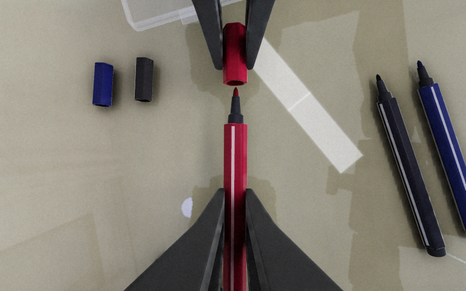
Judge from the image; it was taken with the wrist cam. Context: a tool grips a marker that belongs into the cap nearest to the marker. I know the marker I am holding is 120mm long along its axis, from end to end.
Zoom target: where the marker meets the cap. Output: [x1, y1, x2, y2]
[170, 70, 280, 180]
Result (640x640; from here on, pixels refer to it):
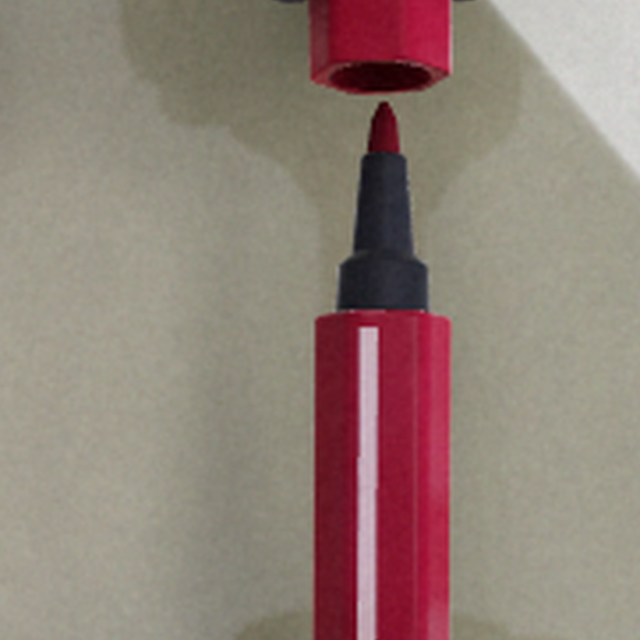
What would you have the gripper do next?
It's lined up and straight, so slide it straight in.
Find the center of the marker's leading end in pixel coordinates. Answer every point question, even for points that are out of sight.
(384, 100)
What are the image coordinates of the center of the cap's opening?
(380, 78)
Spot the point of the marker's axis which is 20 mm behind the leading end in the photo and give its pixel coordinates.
(382, 346)
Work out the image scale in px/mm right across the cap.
12.3
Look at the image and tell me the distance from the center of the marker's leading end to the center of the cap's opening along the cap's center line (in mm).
2.0
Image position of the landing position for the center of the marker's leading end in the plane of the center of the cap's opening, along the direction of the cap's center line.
(383, 76)
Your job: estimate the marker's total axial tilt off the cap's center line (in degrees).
1
